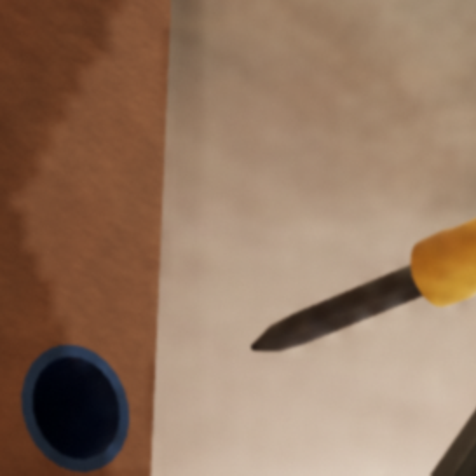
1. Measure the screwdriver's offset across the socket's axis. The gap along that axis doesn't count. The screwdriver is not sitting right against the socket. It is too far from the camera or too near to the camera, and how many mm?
Too far from the camera, by 12 mm.
